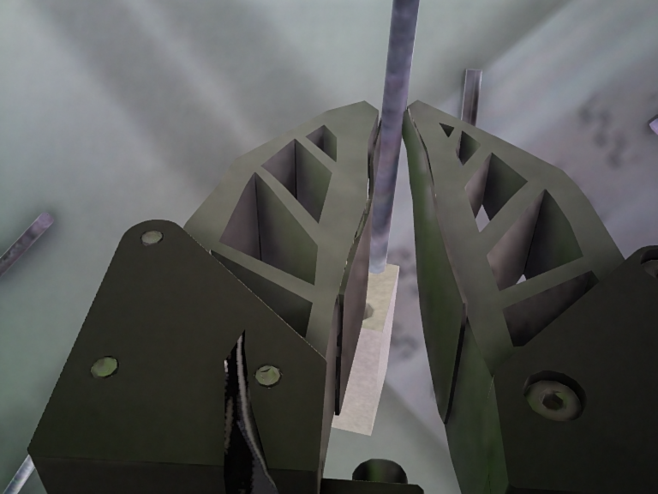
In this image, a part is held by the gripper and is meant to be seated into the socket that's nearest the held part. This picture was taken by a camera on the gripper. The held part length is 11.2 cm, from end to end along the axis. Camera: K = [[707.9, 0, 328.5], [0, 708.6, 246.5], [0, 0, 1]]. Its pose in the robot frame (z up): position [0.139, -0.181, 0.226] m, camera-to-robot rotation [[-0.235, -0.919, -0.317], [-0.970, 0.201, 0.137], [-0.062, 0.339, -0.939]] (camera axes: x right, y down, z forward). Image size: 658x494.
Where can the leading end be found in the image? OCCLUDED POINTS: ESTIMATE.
(375,266)
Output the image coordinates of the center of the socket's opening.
(361,310)
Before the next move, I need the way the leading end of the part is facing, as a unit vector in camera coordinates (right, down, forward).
[-0.03, 0.71, 0.70]
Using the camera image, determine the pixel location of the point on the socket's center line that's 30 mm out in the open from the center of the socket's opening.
(368,218)
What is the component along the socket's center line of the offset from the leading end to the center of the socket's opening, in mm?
18.0 mm
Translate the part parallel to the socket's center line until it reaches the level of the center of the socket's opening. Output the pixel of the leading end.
(370,319)
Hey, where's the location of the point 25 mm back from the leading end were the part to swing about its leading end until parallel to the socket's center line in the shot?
(384,180)
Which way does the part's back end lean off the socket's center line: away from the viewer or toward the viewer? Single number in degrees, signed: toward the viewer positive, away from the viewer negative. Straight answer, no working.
4
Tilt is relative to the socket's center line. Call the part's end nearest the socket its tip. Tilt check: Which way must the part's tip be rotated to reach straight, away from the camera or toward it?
The tip must be rotated 4° toward the camera.
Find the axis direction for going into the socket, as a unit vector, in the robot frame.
[-0.90, 0.27, -0.35]
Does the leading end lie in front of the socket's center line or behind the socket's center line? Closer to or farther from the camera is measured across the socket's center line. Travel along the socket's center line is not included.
in front
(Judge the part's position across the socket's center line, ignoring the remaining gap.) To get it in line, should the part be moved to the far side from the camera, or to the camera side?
To the far side from the camera, 2.7 mm.
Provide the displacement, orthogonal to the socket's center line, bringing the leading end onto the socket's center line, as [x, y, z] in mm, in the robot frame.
[1.6, 2.1, -2.6]
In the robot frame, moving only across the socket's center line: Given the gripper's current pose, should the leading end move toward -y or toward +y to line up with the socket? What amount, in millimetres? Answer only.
+y, 2.1 mm
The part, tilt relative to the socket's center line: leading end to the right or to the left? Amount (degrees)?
left, 1 deg
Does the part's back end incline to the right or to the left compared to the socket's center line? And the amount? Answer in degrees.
right, 1 deg
